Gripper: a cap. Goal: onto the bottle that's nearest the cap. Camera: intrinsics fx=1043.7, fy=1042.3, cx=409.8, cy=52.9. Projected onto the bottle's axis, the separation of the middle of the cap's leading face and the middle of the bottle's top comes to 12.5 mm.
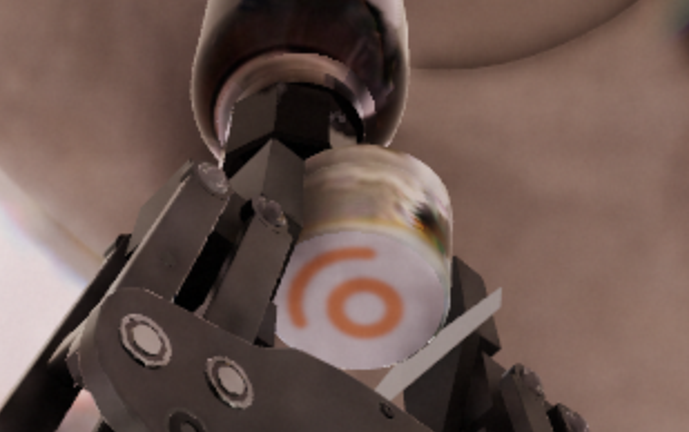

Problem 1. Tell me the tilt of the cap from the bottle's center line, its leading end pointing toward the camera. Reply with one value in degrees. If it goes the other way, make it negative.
-1.1
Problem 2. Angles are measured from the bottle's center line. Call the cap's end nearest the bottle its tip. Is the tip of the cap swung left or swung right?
It's swung right.
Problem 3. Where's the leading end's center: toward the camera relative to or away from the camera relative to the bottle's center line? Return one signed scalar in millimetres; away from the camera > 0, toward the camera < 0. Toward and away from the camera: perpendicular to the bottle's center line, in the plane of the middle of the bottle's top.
-3.0
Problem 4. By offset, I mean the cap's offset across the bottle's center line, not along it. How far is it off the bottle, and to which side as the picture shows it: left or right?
13.7 mm to the right
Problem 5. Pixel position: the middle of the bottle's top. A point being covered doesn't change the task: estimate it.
(285, 190)
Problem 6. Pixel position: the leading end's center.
(361, 220)
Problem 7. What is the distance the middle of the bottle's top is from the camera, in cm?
19.5 cm
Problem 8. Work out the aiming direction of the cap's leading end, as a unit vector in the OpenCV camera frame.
[0.00, -0.46, 0.89]
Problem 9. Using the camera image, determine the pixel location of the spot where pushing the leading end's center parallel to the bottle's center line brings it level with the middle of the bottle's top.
(360, 178)
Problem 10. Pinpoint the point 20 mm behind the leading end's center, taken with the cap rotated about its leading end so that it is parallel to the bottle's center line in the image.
(363, 299)
